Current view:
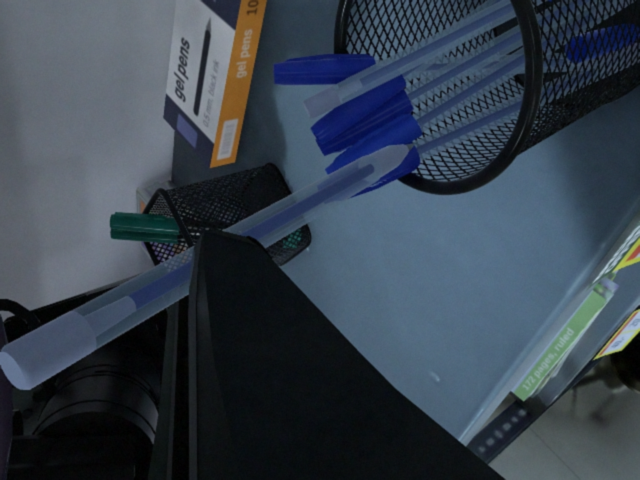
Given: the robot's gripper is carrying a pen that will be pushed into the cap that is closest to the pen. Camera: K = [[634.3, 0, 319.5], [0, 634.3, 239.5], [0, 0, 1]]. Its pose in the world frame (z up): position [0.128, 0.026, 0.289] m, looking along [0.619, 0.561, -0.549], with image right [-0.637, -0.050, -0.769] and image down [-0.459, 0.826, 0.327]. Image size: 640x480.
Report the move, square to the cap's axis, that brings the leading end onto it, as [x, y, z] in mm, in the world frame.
[3.5, -13.0, 0.0]
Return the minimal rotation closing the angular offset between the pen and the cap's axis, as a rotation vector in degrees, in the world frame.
[-4, 15, 0]
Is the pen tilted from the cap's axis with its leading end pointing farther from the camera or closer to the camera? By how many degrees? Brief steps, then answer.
Leading end at (413, 144)
50 mm back along its center line: (314, 199)
If it were straight, that would be at (276, 193)
The difference has a component of 28.7 px closer to the camera
At about 2.23 px/mm, that's 28.7 / 2.23 = 12.9 mm
Its back end leans asin(12.9 / 50) = 15° that way, so its leading end points farther from the camera
Final answer: 15° farther
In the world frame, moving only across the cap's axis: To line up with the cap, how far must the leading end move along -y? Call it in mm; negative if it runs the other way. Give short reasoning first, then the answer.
Move down in the image ≈ -12.8 mm, along [-0.55, 0.84, 0.00]
Move farther from the camera ≈ -4.2 mm, along [0.84, 0.55, 0.00]
y: -12.8 × 0.84 + -4.2 × 0.55 = -13.1 mm
Final answer: 13.1
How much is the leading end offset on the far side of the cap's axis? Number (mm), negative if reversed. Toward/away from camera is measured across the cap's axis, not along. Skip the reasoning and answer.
4.2
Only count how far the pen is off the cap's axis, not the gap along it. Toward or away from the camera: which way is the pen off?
Away from the camera
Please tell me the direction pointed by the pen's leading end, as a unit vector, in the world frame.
[0.26, 0.07, -0.96]
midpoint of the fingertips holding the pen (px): (250, 265)
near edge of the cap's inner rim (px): (586, 46)
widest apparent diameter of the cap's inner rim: 22 px
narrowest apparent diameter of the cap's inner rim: 19 px
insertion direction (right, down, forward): [0.77, -0.33, 0.55]
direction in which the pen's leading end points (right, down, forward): [0.57, -0.37, 0.73]
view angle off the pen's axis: 32°
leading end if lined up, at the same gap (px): (410, 98)
